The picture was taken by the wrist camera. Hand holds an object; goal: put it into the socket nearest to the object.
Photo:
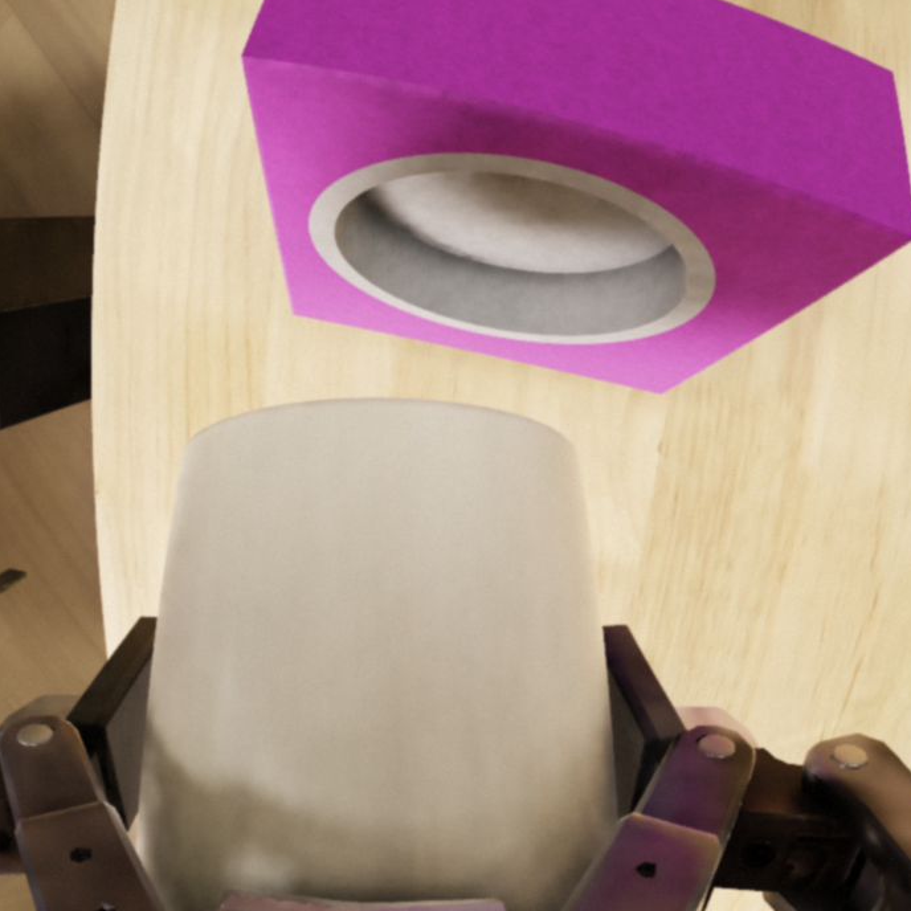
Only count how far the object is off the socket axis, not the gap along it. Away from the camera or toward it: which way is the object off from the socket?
toward
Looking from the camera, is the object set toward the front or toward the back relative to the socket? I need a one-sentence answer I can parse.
It is set toward the front.
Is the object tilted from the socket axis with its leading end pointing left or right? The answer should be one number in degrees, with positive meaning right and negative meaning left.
-11
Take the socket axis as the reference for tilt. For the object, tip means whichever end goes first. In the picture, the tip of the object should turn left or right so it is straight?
right
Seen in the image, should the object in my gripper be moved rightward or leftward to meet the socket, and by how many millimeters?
Rightward, 17 mm
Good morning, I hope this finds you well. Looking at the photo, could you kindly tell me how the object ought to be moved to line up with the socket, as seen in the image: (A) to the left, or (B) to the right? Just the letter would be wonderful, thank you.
B
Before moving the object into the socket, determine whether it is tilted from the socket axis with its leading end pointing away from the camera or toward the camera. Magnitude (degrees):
Away, 6 degrees
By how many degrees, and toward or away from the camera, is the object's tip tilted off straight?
6 degrees, away from the camera.
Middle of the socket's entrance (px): [509, 269]
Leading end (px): [380, 462]
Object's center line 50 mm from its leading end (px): [379, 753]
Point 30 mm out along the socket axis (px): [485, 409]
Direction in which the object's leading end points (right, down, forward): [0.00, -0.95, 0.32]
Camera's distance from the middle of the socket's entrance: 15.4 cm
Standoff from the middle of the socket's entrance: 46 mm
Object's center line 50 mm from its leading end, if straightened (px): [324, 741]
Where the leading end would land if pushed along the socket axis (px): [428, 229]
